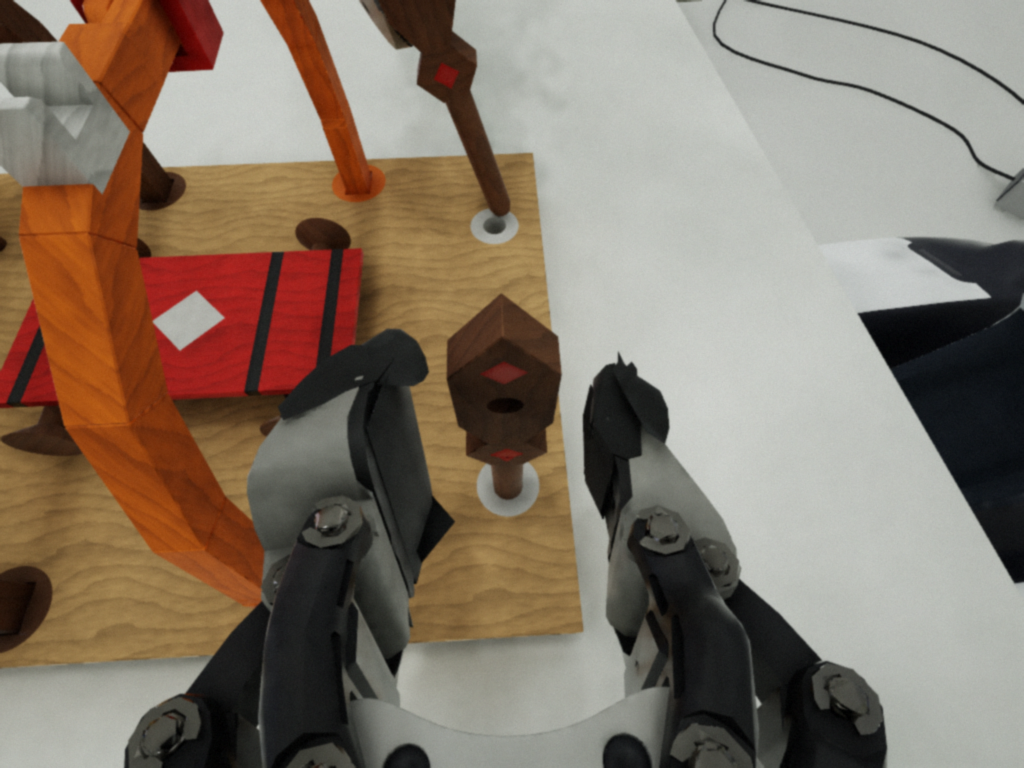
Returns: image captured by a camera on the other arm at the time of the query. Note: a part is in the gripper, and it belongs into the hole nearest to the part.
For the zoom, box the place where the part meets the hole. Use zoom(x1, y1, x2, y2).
zoom(460, 150, 560, 250)
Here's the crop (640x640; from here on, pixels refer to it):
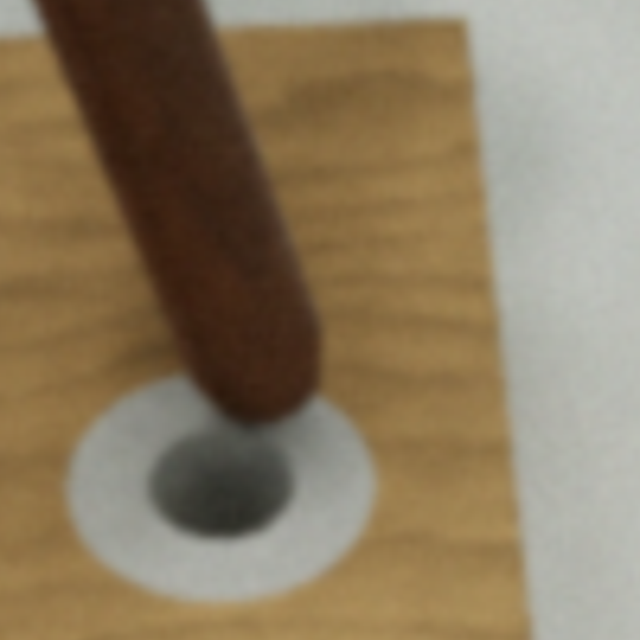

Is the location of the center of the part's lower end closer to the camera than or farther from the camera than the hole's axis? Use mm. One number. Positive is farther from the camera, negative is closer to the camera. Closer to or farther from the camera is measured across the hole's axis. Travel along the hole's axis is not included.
+7

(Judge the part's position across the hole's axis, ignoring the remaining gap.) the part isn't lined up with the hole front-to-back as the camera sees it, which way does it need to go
forward, toward the camera

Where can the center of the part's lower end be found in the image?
(268, 385)

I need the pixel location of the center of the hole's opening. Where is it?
(221, 484)

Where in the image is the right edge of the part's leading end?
(327, 371)

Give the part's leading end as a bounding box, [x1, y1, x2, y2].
[210, 338, 327, 432]

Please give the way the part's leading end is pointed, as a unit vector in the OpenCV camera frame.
[0.26, 0.43, 0.86]

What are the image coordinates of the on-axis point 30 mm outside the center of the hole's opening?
(207, 171)

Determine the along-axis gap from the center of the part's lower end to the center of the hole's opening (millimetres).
3 mm

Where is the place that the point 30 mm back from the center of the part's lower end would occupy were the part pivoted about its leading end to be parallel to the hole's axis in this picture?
(260, 61)

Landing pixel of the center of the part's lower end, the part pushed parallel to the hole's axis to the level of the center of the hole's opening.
(269, 418)

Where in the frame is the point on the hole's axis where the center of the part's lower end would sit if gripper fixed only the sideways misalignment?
(219, 451)
